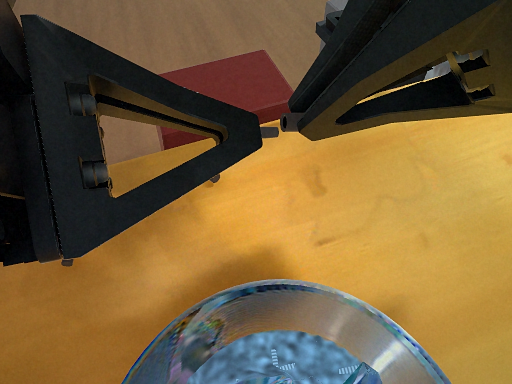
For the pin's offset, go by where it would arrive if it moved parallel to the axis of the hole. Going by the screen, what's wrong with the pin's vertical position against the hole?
It's low

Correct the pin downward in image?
No

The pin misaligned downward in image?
Yes
